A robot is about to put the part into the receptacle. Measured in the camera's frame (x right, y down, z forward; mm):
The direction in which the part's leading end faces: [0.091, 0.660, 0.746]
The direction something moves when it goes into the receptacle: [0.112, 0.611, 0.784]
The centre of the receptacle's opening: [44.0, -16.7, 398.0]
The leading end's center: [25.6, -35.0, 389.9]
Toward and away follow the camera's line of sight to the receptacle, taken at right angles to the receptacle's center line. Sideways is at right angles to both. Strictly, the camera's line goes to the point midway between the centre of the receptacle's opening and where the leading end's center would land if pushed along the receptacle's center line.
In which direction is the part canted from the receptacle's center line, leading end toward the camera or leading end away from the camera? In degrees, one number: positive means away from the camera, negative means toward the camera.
-4
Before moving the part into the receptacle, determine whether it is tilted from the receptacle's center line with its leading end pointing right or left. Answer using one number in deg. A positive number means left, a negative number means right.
1
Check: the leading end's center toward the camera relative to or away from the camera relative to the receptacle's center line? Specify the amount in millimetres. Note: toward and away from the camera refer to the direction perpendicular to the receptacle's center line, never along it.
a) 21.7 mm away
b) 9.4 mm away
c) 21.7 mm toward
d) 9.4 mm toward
b
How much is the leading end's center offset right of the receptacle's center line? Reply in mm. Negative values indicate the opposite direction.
-16.3
